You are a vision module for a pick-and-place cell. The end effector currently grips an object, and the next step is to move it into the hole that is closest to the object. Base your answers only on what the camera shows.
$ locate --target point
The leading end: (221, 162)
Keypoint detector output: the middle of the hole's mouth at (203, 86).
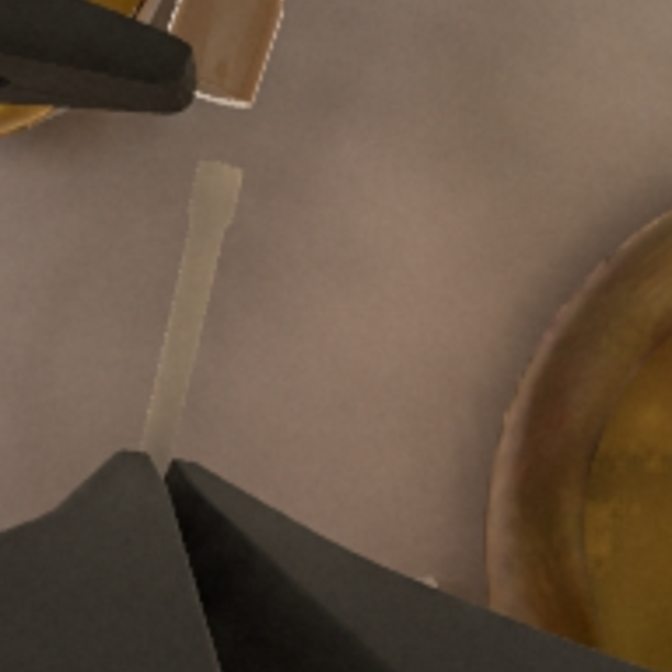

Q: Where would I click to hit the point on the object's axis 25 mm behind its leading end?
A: (163, 420)
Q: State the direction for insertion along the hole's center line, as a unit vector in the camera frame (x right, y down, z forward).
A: [0.29, -0.96, -0.05]
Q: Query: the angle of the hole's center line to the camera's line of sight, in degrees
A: 81 deg
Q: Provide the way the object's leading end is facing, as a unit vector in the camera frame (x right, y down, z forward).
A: [0.21, -0.97, -0.13]
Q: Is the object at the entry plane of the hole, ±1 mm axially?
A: no
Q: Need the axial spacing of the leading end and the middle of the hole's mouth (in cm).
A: 0.6 cm
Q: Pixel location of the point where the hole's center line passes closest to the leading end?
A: (184, 148)
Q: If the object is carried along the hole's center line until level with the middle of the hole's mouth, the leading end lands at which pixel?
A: (239, 103)
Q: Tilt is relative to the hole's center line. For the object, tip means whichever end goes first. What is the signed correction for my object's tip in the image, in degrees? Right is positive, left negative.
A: 4°
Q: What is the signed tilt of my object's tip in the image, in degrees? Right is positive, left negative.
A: -4°
